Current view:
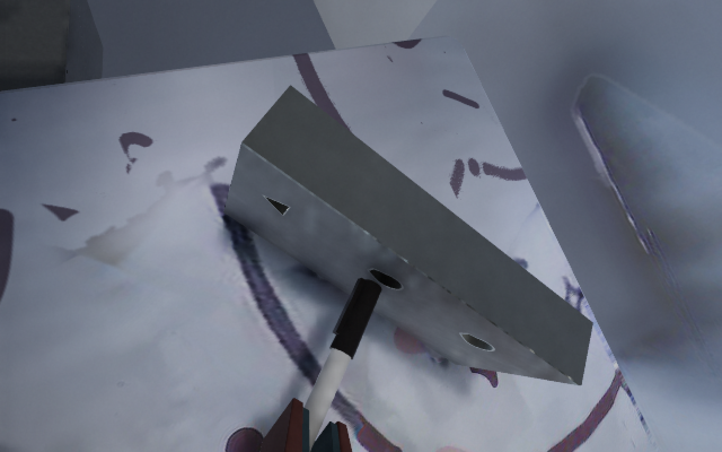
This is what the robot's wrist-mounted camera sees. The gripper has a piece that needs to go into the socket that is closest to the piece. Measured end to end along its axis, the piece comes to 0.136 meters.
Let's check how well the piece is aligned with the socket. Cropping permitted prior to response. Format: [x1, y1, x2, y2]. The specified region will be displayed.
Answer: [290, 210, 440, 360]
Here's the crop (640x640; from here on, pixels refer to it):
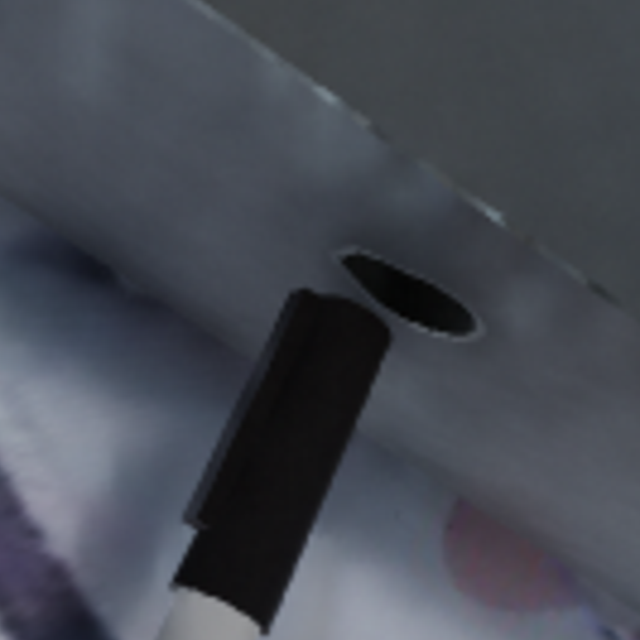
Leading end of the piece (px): (345, 310)
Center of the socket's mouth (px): (407, 295)
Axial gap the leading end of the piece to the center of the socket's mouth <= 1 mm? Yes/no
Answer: No
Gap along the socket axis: 5.5 mm
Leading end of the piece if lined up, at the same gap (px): (386, 338)
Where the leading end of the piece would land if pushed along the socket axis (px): (367, 267)
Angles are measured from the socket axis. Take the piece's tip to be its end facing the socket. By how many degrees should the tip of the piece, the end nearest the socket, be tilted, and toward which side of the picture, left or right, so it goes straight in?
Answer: 2° to the right
